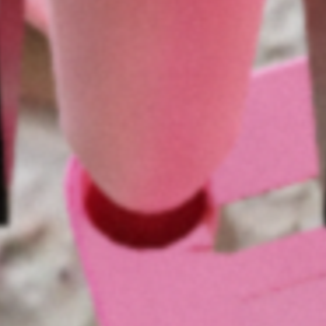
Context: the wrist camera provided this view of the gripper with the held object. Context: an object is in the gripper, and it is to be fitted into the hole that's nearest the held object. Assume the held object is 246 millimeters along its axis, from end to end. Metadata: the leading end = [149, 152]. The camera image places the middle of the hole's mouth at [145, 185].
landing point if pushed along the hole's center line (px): [150, 195]
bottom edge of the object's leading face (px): [149, 213]

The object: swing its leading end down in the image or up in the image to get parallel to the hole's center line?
up

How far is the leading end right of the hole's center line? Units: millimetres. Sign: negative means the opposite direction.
0.8

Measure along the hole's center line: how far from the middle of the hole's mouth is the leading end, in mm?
Hard to tell when looking along the axis: about 4 to 38 mm. A side view would help.
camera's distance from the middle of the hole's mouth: 33.3 cm

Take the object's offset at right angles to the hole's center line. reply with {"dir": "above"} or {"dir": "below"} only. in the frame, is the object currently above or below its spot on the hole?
{"dir": "below"}

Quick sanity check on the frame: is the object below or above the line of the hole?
Below
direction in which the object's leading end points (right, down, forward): [-0.02, 0.25, 0.97]
